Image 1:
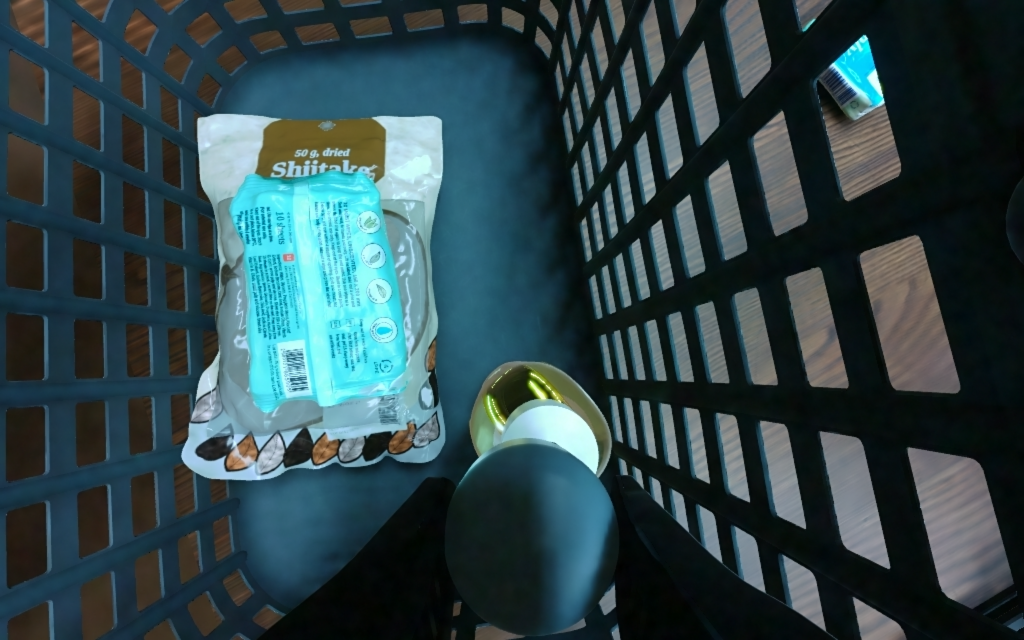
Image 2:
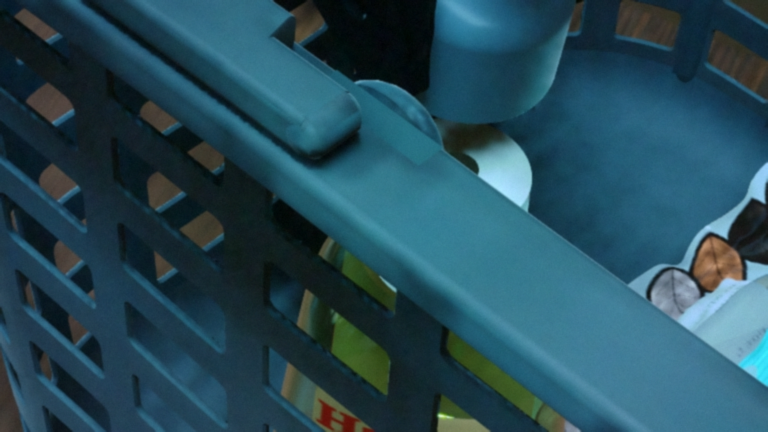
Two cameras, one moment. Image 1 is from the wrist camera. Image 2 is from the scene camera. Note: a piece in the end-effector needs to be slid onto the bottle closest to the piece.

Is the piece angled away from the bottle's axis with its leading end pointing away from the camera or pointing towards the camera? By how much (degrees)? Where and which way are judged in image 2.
away, 5°
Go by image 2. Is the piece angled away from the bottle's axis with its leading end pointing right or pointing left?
left
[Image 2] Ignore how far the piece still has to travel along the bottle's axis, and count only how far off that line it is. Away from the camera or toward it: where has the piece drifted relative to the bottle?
Away from it
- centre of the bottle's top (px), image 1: (549, 456)
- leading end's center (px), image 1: (527, 513)
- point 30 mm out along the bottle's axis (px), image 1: (560, 484)
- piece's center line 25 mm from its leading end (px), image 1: (532, 542)
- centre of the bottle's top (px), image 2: (457, 168)
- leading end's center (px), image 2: (463, 49)
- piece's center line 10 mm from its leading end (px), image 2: (473, 13)
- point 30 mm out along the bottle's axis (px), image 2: (475, 51)
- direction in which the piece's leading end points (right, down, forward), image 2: [-0.15, 0.58, 0.80]
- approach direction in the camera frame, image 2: [-0.08, 0.66, 0.74]
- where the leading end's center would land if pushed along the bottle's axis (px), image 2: (453, 123)
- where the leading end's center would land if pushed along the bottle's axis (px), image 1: (525, 490)
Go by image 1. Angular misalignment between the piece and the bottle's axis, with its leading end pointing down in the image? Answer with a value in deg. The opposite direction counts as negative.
7
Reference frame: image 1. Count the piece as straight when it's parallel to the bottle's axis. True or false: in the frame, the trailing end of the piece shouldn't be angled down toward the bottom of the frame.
False
